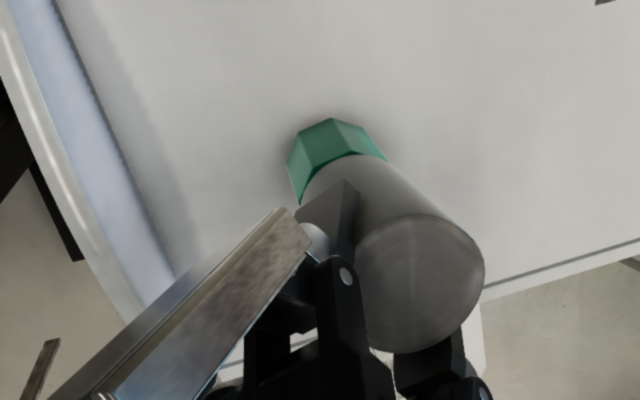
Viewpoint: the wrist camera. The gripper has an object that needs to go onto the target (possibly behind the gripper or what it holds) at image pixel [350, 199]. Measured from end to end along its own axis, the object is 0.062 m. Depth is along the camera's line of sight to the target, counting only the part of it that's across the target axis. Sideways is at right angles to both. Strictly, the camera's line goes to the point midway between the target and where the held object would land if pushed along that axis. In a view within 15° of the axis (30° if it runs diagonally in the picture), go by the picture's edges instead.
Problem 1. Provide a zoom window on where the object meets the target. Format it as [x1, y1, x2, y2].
[200, 90, 500, 390]
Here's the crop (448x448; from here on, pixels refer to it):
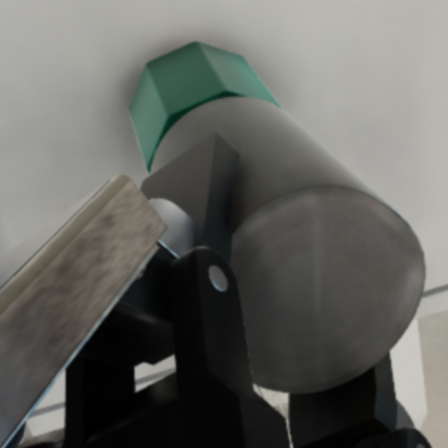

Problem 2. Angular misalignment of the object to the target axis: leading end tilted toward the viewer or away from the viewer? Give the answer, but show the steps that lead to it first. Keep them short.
If it were straight, the object would be seen about 31° from end-on
It's seen about 26° from end-on
Its rear end leans 31 - 26 = 5° toward the viewer, so its leading end points away from the viewer
Final answer: away

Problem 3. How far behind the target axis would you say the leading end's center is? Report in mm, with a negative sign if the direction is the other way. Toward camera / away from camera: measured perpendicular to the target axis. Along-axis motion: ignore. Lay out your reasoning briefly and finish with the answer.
Leading end at [231, 176], target at [224, 163]
Gap along the axis ≈ 2.8 mm
Pushed straight on, it lands at [229, 171]
Its miss has a component of 8.7 px away from the viewer
Scale that way ≈ 3.36 px/mm
Offset = 8.7 / 3.36 = 2.6 mm
Final answer: 2.6

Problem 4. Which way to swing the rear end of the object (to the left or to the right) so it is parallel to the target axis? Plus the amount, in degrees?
left, 3°

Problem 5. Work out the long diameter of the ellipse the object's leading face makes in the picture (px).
168 px

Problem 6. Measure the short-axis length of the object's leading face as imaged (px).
150 px

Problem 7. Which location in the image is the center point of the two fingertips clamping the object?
[265, 230]

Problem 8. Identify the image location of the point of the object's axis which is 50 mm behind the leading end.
[293, 267]

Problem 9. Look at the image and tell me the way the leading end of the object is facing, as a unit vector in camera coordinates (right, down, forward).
[-0.19, -0.35, 0.92]

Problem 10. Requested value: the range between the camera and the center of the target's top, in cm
20.9 cm

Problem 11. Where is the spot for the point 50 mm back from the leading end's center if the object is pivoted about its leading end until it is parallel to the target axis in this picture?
[289, 289]
